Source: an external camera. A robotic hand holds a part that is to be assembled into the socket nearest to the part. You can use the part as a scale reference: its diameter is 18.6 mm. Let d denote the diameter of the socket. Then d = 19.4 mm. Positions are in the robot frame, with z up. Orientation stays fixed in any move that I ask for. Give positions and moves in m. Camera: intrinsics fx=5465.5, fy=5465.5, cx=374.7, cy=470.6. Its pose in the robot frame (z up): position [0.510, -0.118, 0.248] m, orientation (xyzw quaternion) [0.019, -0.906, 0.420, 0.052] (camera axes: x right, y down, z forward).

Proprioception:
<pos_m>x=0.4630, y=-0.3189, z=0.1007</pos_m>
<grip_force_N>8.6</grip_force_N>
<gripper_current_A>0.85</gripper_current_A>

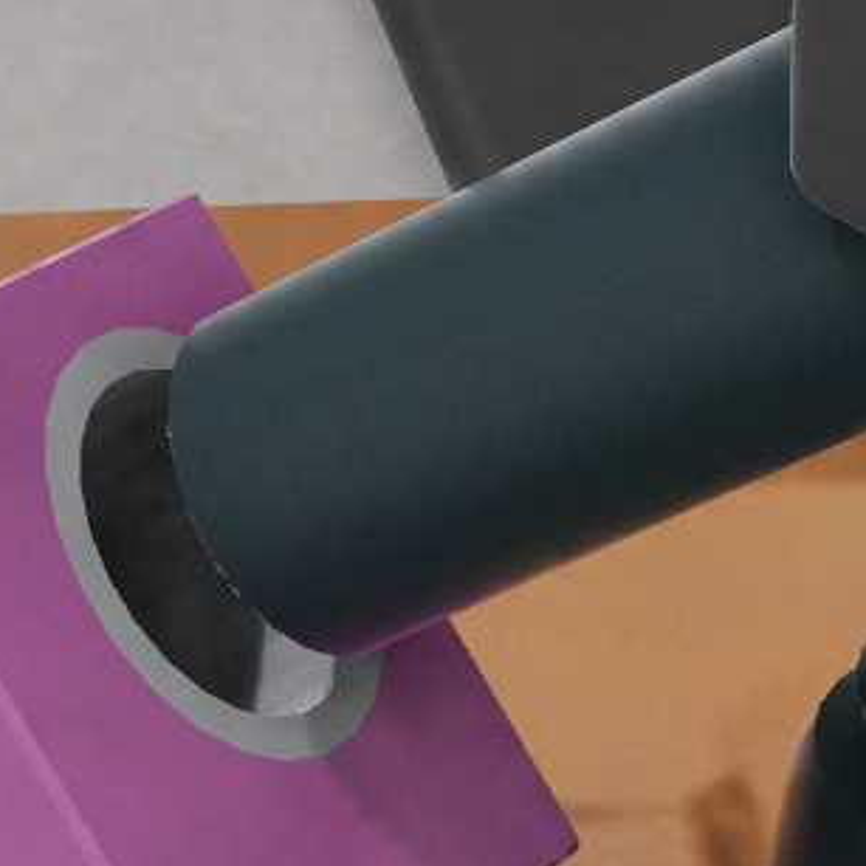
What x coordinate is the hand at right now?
0.4630
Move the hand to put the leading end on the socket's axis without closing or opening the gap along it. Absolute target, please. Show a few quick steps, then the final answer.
Now at x=0.4630, y=-0.3189, z=0.1007
Move by x=-0.0004, y=0.0004, z=-0.0004
x: 0.4630 - 0.0004 = 0.4626
y: -0.3189 + 0.0004 = -0.3185
z: 0.1007 - 0.0004 = 0.1003
Answer: x=0.4626, y=-0.3185, z=0.1003
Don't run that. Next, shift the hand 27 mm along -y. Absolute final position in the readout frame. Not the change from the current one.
x=0.4630, y=-0.3459, z=0.1007
